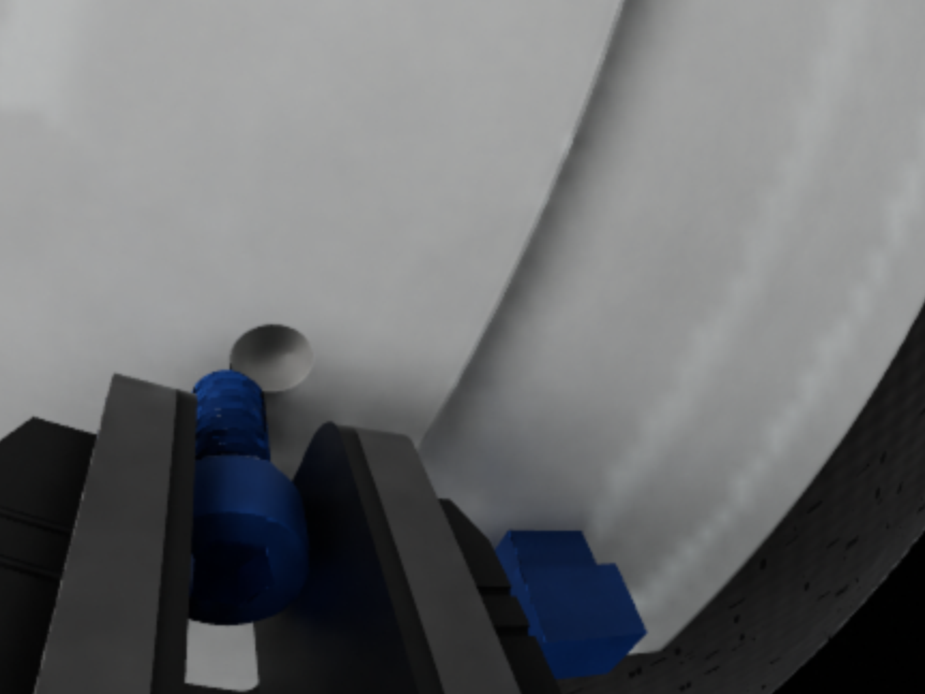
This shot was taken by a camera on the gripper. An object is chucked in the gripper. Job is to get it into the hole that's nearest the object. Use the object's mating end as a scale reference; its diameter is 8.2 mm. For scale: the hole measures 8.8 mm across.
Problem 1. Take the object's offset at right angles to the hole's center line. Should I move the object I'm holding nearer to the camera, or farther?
I should move it nearer.
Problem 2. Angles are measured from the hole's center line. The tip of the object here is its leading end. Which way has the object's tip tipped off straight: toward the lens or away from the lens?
Away from the lens, by 10°.
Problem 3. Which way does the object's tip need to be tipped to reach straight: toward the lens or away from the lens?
Toward the lens, by 10°.
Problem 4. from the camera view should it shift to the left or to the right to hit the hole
to the right
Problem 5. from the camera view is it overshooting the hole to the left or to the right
to the left
